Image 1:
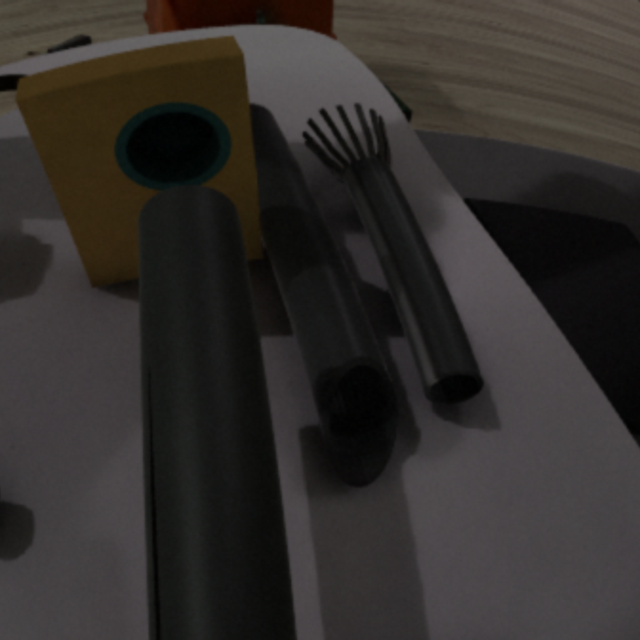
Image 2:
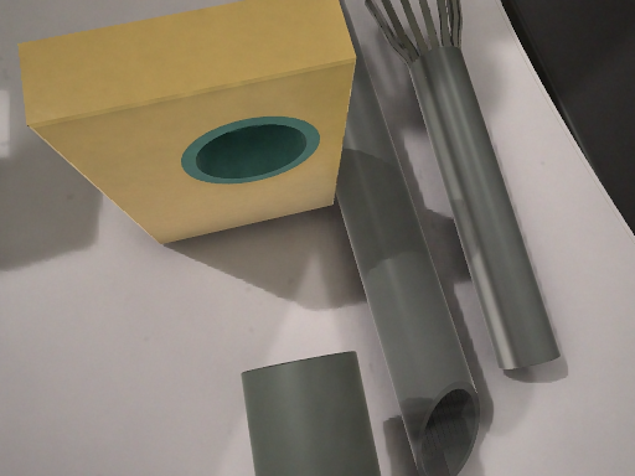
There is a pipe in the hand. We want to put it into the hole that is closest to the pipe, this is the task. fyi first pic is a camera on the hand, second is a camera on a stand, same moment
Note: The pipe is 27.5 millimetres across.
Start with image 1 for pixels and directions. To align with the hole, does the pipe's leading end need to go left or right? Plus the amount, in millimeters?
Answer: right, 0.4 mm
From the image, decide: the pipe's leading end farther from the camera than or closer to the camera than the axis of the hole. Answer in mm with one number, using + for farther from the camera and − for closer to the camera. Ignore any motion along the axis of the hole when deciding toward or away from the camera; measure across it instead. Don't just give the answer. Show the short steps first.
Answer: Image 1: leading end at (188, 222), hole at (173, 148)
Image 2: leading end at (298, 361), hole at (252, 154)
Let g be the gap along the axis, d the offset away from image 1's camera, and s the offset to the right in image 1
s ≈ -0.4 mm
In image 1 it looks 22.6 mm out along the axis: 0.5 g + 0.87 d = 22.6
In image 2 it looks 49.6 mm out along the axis: 0.9 g + 0.43 d - 0.01 s = 49.6
Solving: g = 58.9 mm, d = -7.8 mm
Answer: -7.8
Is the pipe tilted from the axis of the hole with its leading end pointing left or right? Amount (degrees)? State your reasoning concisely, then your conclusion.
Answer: Leading end at (188, 222)
50 mm back along its center line: (200, 345)
If it were straight, that would be at (213, 343)
The difference has a component of 13.1 px left
At about 4.36 px/mm, that's 13.1 / 4.36 = 3.0 mm
Its tail end leans asin(3.0 / 50) = 3° that way, so its leading end points right
Answer: right, 3 deg
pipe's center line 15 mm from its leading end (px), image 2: (310, 428)
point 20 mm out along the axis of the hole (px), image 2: (267, 219)
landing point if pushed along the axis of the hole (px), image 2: (247, 142)
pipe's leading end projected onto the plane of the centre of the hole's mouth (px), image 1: (168, 131)
